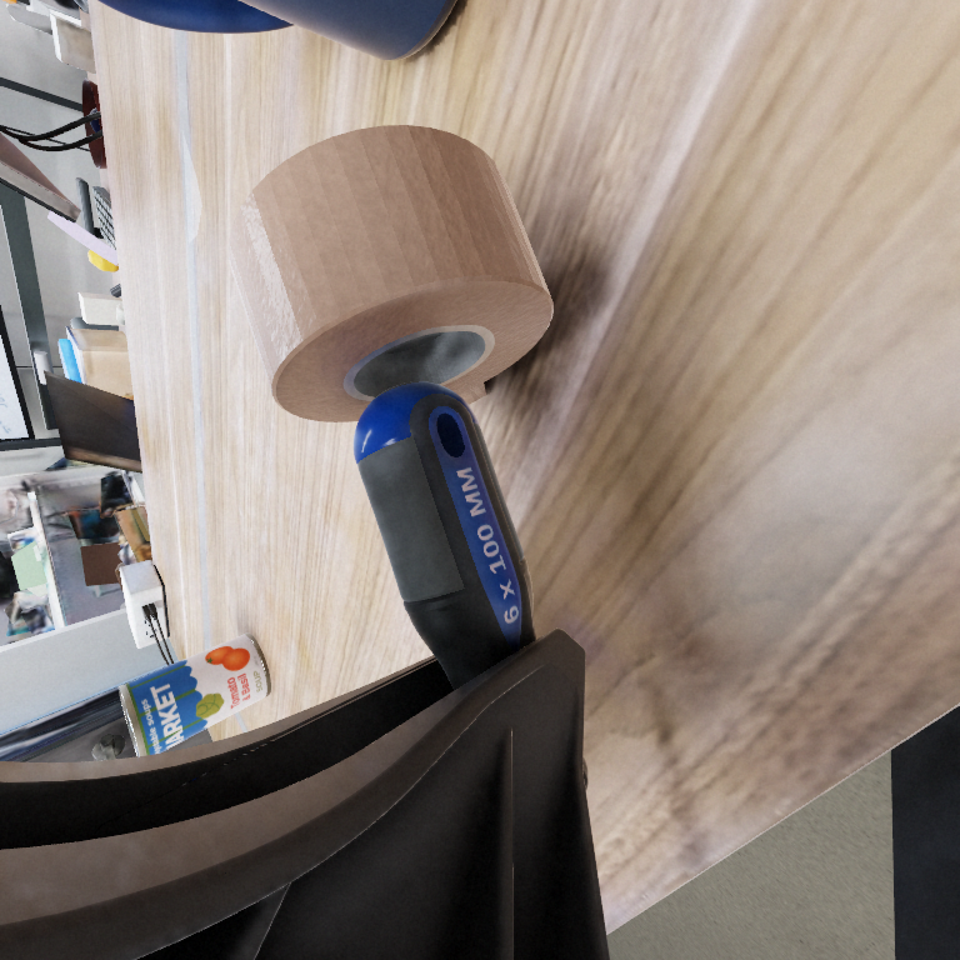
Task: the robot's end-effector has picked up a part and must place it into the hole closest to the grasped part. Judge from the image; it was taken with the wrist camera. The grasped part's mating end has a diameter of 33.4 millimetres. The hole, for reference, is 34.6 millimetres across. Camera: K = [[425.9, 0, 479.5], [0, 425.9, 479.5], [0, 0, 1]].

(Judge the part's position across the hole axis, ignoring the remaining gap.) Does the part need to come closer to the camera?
Yes.

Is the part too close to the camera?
No.

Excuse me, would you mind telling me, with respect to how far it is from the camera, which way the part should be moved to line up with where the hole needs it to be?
Nearer the camera

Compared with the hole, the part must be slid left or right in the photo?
Right

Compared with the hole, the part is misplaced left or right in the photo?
Left

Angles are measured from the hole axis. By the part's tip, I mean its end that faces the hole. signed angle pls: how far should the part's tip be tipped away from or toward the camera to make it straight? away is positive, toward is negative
+2°

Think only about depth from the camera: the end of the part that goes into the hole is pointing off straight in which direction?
Toward the camera

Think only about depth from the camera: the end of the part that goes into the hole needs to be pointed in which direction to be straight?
Away from the camera
